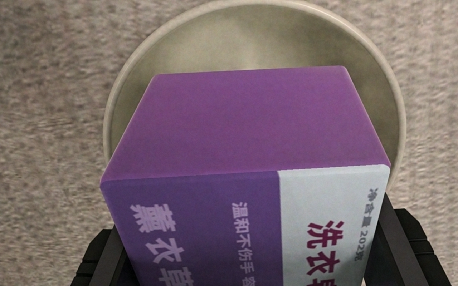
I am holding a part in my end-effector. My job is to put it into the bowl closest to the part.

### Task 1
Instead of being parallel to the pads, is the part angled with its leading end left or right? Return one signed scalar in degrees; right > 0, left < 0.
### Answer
-2
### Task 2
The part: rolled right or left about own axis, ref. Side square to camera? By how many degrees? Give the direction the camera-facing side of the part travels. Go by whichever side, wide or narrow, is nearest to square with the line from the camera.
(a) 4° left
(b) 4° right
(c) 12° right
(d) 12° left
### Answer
b
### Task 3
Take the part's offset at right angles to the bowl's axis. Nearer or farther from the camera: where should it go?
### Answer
farther
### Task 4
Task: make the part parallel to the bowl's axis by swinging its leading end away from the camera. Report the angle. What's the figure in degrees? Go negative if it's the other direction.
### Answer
12
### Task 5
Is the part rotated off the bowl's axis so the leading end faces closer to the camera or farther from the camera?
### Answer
Closer
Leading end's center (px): [253, 155]
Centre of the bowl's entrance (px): [254, 156]
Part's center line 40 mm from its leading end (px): [266, 247]
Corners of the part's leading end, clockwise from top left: [151, 73], [346, 55], [327, 214], [186, 227]
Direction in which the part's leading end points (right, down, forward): [-0.04, -0.61, 0.79]
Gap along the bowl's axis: 15 mm
